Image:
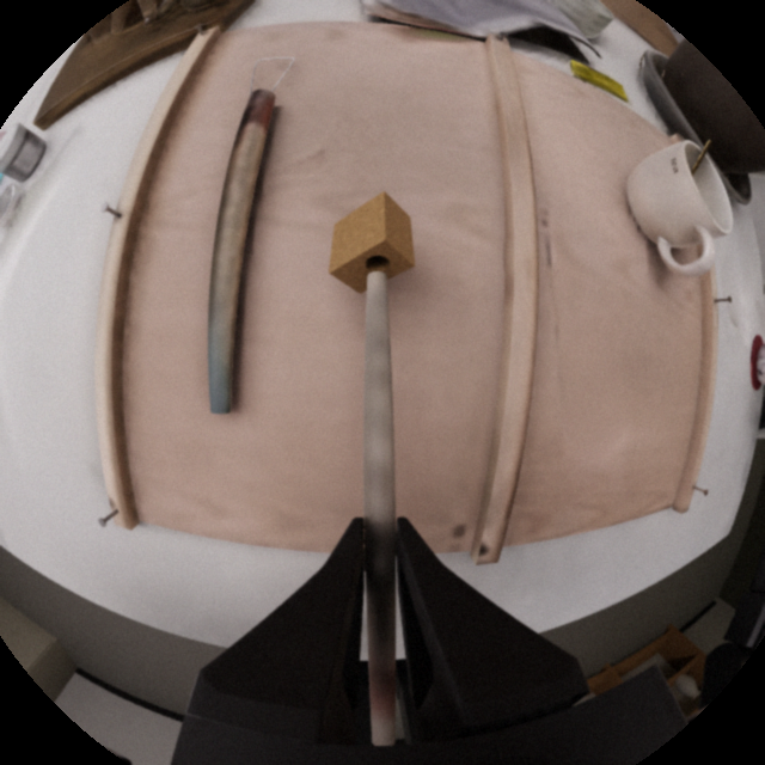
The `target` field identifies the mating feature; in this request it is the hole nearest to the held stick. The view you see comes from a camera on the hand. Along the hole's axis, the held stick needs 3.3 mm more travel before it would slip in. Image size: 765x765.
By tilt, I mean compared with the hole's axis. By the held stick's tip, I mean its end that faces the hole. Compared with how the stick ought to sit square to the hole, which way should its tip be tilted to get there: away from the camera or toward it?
Away from the camera
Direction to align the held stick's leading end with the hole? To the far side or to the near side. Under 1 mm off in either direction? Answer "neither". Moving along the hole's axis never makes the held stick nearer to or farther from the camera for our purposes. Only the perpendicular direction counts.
Near side
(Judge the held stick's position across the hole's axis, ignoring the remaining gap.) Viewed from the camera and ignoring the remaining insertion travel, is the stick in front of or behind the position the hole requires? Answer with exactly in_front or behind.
behind
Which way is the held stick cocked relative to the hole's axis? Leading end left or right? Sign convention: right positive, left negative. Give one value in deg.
0
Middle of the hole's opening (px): (377, 263)
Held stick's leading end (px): (377, 276)
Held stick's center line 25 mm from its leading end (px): (377, 333)
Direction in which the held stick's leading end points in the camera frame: [-0.01, -0.97, 0.25]
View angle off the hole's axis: 48 degrees
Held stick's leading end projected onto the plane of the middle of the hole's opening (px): (377, 270)
